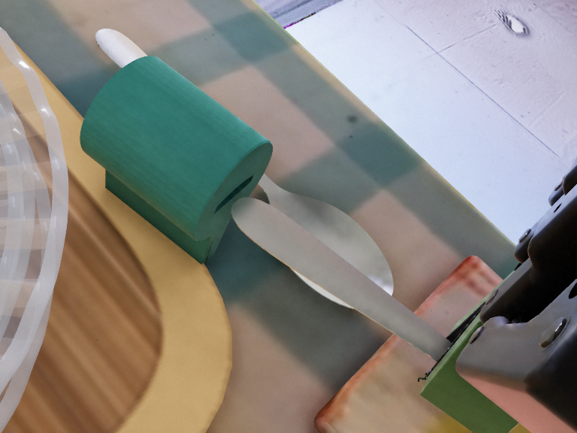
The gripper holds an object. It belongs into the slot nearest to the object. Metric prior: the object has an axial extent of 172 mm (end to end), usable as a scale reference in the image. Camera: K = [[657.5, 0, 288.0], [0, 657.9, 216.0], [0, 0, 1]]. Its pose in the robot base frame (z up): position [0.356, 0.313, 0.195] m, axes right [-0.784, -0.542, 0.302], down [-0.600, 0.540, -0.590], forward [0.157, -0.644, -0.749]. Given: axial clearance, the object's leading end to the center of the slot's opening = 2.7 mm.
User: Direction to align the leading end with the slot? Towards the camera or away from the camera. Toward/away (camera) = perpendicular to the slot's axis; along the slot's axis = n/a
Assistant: away

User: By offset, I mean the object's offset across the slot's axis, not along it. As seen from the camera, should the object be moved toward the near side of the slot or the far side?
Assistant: far

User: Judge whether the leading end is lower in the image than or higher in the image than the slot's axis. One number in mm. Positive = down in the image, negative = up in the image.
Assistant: 2.2

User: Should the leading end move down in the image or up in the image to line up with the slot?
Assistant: up

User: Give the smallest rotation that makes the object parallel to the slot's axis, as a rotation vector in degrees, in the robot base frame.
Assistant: [0, -2, 1]

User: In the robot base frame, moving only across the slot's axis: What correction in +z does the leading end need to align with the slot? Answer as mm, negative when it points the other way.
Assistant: -0.6

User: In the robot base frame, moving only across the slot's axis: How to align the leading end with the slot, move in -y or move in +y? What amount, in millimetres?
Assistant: -y, 3.3 mm

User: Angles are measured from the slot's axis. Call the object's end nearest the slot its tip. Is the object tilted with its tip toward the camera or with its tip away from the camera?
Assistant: It's tilted 2° with its tip away from the camera.

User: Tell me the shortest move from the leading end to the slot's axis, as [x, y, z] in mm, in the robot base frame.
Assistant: [0.0, -3.3, -0.6]

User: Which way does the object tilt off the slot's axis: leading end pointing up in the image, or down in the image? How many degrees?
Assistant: 0°

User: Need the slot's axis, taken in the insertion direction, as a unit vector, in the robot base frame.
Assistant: [1.00, 0.00, 0.00]
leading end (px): [235, 201]
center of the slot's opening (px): [234, 192]
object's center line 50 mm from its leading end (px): [367, 301]
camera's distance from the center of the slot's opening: 20.6 cm
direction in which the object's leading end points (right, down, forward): [-0.79, -0.59, 0.19]
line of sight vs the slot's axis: 76°
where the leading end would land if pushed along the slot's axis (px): [229, 196]
